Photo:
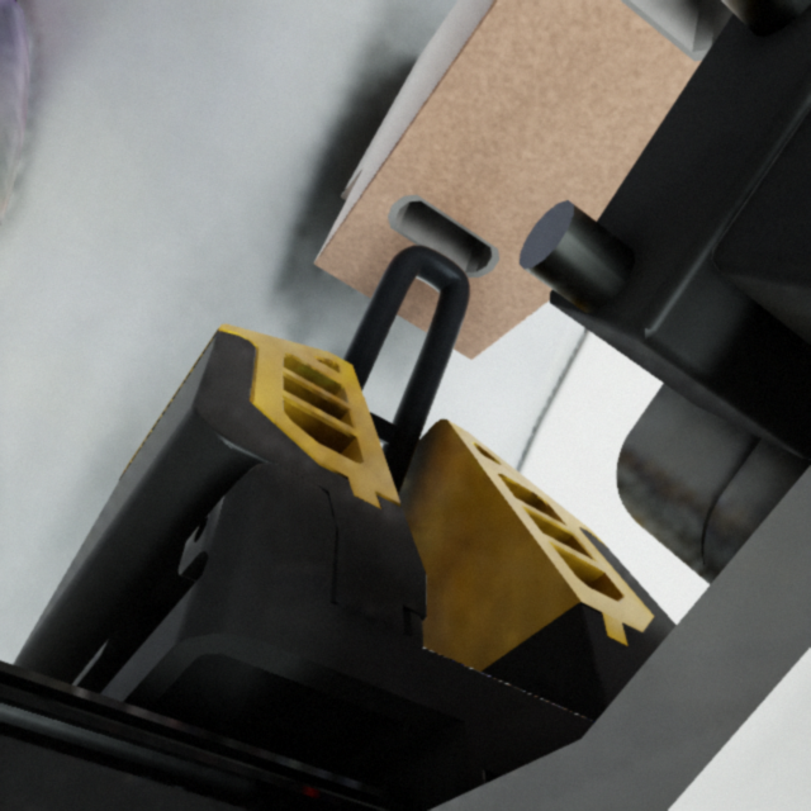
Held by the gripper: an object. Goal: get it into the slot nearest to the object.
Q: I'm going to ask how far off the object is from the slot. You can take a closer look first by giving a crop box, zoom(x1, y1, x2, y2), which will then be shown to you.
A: zoom(260, 140, 570, 450)
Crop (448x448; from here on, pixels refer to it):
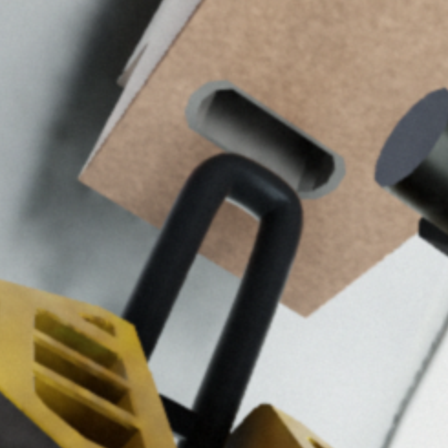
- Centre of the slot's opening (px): (265, 142)
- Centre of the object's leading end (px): (260, 169)
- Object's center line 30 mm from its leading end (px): (187, 343)
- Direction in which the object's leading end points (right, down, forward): [0.36, -0.88, 0.32]
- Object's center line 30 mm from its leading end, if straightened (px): (199, 323)
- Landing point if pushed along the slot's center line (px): (266, 152)
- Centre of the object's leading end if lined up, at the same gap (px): (258, 160)

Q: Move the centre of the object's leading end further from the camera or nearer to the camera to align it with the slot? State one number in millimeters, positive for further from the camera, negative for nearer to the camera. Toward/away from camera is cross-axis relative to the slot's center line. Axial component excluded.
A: -1.8

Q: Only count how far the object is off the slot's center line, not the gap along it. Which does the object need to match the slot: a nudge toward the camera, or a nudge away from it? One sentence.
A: It needs a nudge toward the camera.

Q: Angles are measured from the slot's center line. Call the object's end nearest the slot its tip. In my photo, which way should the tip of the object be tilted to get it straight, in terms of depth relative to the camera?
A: Away from the camera

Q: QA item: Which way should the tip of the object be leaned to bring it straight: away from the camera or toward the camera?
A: The tip should be leaned 13.0° away from the camera.

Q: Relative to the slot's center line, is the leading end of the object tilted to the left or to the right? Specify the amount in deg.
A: Right, 1.2°

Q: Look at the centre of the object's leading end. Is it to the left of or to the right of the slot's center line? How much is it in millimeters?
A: Right, 0.8 mm

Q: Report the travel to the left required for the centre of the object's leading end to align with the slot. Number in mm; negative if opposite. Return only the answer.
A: 0.8
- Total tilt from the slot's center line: 13.0°
